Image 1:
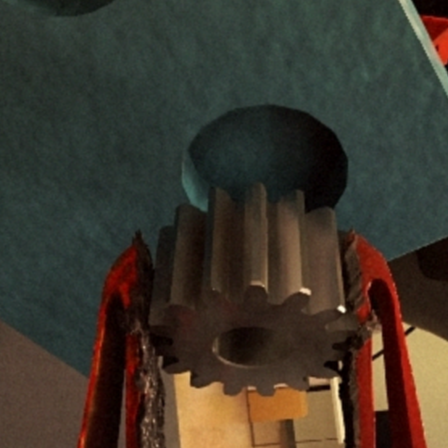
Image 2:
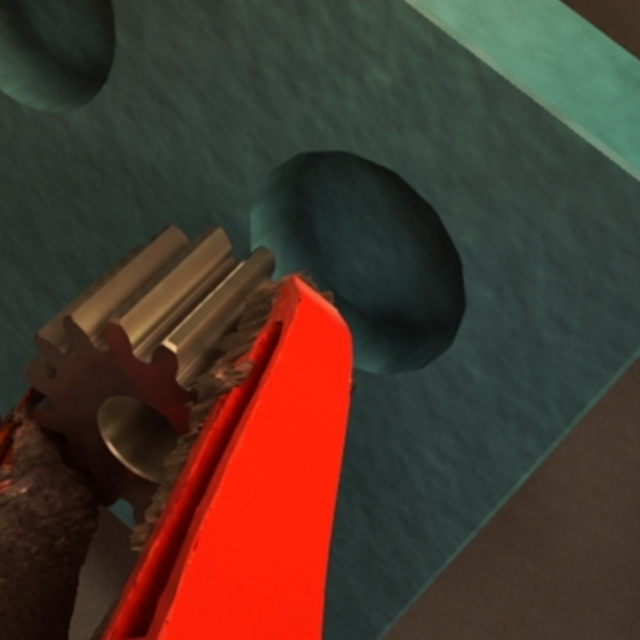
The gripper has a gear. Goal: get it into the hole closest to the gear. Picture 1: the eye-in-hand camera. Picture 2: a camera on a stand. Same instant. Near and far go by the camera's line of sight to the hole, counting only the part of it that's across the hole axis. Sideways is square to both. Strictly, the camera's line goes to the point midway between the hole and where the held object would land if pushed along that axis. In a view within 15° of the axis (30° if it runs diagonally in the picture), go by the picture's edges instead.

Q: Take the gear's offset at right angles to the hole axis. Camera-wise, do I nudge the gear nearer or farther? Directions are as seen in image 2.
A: nearer
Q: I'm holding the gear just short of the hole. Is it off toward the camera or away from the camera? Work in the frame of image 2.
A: It's off away from the camera.
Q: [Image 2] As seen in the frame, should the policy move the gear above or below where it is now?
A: Below
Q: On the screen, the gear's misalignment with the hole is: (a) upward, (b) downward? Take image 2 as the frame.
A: (a) upward
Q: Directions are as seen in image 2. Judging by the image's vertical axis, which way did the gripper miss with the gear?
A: Up
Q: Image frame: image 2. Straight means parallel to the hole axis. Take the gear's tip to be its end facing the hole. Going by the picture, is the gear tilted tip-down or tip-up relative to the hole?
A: tip-up
